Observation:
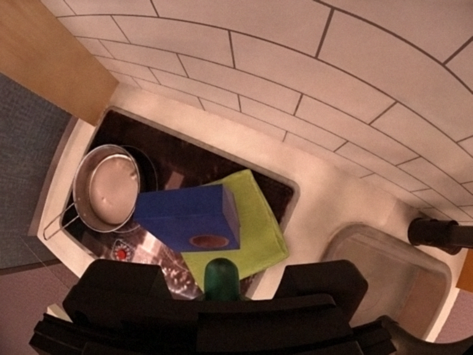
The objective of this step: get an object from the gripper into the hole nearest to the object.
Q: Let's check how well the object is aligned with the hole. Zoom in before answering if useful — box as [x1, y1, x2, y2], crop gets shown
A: [180, 200, 290, 310]
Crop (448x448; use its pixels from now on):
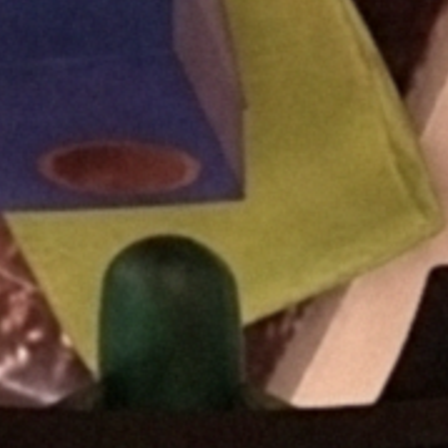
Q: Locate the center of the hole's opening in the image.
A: [119, 170]
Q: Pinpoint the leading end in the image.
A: [168, 236]
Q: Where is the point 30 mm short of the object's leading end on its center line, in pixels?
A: [167, 392]
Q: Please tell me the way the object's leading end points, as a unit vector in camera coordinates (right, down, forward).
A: [-0.02, -0.81, 0.59]
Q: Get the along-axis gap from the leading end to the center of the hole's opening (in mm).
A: 14.3 mm
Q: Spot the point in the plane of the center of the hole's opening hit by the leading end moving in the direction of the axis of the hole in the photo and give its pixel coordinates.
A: [167, 166]
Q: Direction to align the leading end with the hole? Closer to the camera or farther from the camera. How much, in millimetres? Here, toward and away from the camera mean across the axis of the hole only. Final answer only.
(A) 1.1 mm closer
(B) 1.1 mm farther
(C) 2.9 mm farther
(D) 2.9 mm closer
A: C
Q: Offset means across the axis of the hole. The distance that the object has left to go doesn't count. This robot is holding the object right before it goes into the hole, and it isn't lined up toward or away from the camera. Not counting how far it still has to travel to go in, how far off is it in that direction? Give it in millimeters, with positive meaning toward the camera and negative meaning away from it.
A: +2.9 mm
